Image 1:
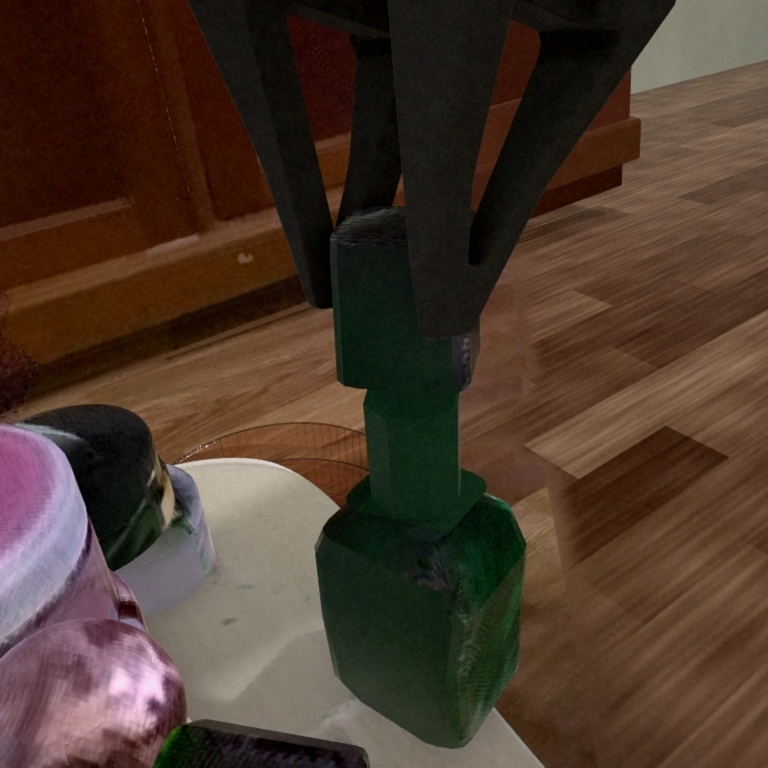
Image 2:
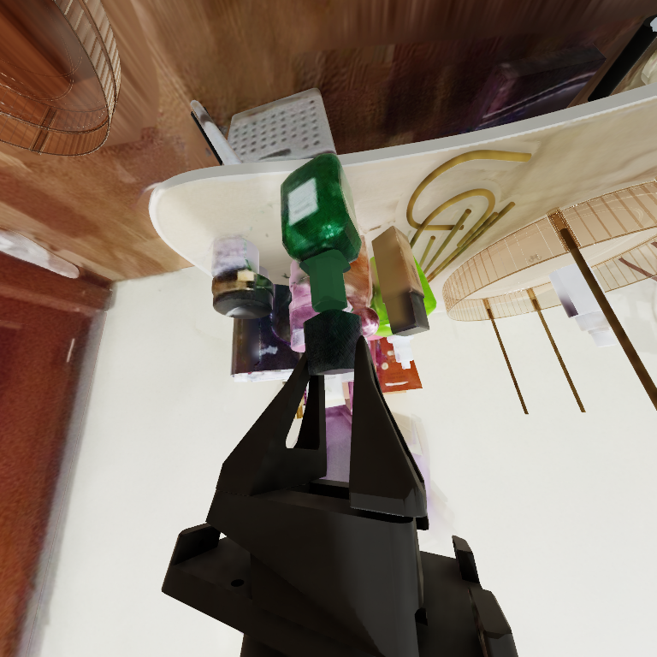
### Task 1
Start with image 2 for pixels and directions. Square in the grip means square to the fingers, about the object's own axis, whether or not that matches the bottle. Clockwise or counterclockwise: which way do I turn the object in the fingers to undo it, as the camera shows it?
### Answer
clockwise

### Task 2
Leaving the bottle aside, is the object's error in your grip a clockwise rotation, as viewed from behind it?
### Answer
No
